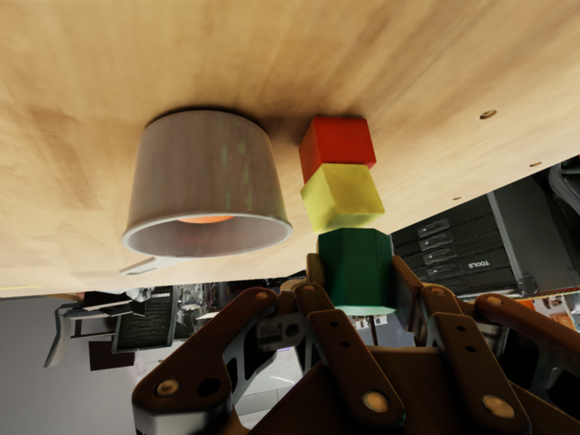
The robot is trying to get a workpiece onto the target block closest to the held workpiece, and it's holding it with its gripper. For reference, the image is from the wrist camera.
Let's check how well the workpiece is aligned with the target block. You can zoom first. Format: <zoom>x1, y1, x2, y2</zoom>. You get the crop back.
<zoom>300, 170, 470, 340</zoom>
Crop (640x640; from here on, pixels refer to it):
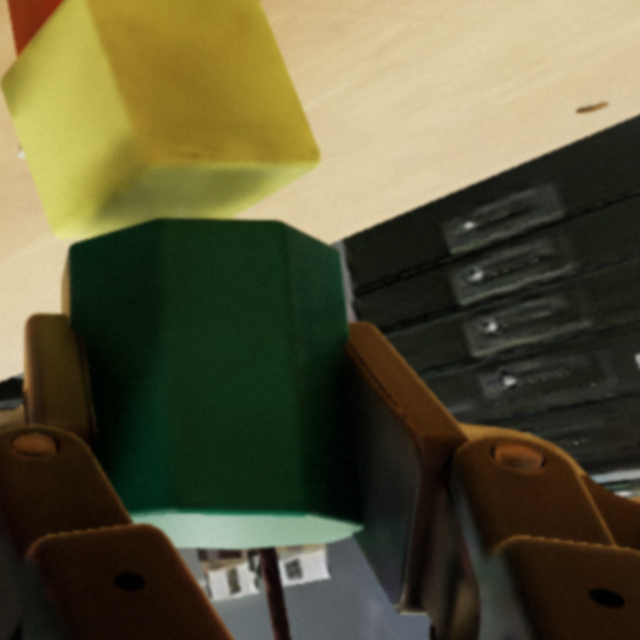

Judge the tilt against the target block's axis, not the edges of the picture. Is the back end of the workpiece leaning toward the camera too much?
Yes

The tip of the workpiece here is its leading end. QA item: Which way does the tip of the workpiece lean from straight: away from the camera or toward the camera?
The tip leans 7° away from the camera.

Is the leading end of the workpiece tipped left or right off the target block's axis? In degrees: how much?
Right, 7°

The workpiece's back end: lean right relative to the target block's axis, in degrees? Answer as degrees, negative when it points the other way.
-7

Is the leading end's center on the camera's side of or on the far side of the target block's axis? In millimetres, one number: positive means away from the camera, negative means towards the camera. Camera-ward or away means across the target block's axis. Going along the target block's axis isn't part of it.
-1

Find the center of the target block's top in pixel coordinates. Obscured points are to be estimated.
x=181, y=207

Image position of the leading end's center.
x=194, y=264

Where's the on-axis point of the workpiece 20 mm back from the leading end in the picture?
x=202, y=401

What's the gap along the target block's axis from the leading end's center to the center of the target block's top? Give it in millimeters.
9 mm

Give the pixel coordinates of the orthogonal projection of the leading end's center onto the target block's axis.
x=192, y=265

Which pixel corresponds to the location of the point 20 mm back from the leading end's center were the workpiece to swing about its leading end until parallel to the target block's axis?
x=221, y=402

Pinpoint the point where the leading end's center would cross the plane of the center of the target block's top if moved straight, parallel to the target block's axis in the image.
x=183, y=206
